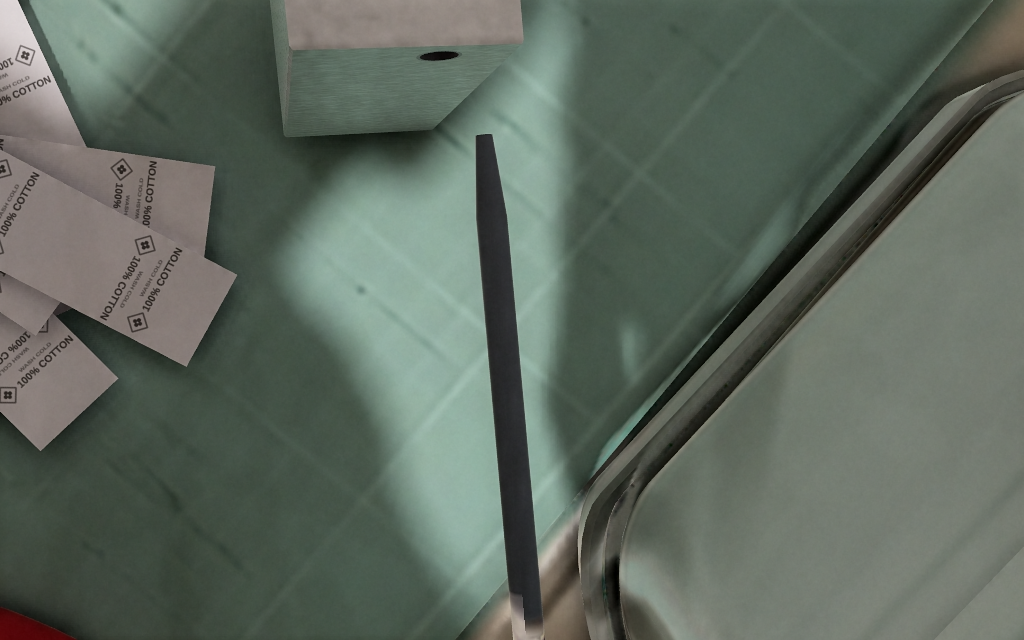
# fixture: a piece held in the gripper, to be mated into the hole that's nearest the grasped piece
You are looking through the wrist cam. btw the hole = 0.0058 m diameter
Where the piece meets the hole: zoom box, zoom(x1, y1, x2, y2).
zoom(280, 0, 670, 390)
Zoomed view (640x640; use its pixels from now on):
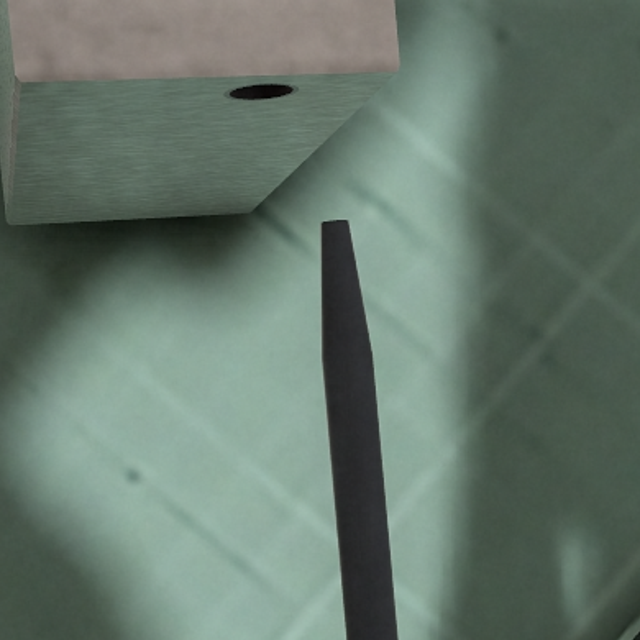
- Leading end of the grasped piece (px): (334, 222)
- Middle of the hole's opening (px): (261, 92)
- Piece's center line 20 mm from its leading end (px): (355, 446)
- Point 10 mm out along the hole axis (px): (271, 203)
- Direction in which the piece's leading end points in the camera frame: [-0.09, -0.99, -0.07]
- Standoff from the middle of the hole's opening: 12.6 mm
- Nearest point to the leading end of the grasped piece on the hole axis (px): (274, 232)

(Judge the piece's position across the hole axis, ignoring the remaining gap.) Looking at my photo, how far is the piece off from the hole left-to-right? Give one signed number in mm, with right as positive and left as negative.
+5.5 mm

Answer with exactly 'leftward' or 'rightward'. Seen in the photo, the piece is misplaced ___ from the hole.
rightward

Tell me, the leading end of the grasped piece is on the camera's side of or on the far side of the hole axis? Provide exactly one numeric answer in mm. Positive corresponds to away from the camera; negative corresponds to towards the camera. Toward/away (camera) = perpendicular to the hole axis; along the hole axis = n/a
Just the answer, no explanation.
-3.5

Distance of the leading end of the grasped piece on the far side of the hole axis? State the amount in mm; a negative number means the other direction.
-3.5
